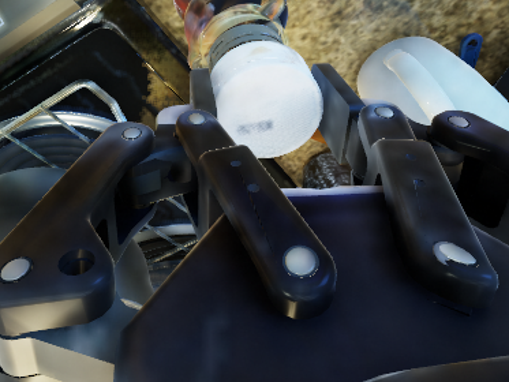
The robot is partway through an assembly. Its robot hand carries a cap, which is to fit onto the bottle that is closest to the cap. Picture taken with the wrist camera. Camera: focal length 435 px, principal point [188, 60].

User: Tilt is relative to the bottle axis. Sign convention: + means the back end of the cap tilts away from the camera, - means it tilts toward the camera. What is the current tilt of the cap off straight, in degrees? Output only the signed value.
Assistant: -14
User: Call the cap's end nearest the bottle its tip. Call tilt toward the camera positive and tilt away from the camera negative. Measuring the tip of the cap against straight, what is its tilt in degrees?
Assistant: -14°
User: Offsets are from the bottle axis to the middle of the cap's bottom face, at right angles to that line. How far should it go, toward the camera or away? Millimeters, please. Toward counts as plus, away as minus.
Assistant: -3 mm
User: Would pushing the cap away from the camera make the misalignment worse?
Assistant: No
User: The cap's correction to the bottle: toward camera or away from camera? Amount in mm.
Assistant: Away from camera, 3 mm.
